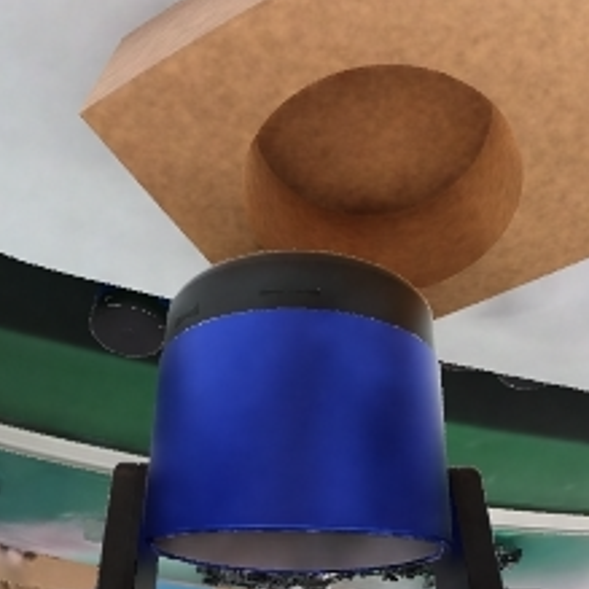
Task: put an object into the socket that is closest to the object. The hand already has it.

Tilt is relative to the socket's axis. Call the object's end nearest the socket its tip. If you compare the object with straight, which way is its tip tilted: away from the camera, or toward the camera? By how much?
Toward the camera, 15 degrees

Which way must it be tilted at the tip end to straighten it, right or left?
left

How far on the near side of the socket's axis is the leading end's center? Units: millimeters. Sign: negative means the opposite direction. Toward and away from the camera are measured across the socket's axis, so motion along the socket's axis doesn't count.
-21

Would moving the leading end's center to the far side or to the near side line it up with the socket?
Near side
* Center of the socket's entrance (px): [384, 194]
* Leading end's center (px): [300, 311]
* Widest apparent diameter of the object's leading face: 240 px
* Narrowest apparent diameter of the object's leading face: 118 px
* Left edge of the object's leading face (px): [183, 314]
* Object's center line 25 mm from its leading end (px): [298, 417]
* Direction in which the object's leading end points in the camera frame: [-0.03, -0.85, 0.53]
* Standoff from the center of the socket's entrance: 14 mm
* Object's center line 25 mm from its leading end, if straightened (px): [300, 402]
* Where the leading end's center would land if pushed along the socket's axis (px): [300, 270]
